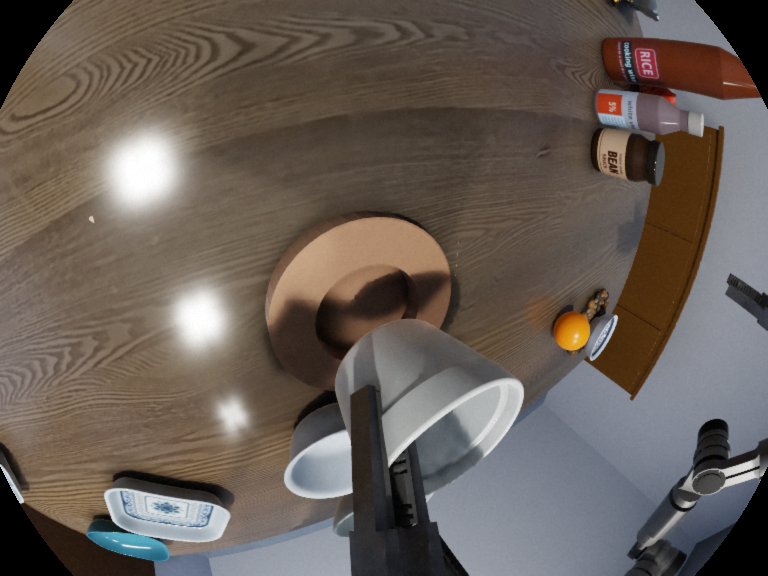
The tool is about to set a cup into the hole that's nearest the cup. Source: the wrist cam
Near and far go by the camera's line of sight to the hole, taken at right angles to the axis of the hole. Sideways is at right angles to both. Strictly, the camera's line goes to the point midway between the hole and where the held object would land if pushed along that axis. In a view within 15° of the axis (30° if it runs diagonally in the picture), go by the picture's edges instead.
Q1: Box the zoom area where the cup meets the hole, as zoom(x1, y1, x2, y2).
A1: zoom(190, 210, 470, 490)
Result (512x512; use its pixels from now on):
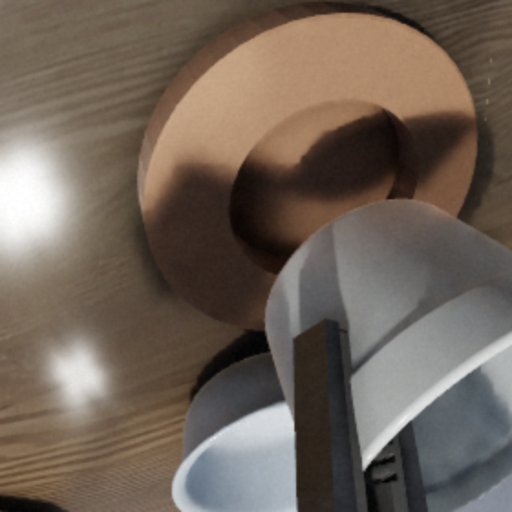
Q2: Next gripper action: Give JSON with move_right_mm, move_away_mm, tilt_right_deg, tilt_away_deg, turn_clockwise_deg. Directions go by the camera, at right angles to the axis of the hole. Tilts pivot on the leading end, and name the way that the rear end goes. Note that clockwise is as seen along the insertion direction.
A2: {"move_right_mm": 10.0, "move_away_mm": -6.3, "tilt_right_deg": -1, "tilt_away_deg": 0, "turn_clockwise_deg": 0}
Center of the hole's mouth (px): (330, 196)
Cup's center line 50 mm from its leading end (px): (455, 399)
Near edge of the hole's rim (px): (277, 123)
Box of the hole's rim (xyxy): [229, 99, 418, 278]
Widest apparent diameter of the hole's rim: 206 px
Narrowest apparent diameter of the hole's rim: 159 px
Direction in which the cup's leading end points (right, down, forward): [-0.46, -0.41, 0.79]
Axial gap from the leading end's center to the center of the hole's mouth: 41 mm
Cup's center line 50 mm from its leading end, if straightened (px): (451, 402)
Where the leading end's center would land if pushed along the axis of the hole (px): (316, 222)
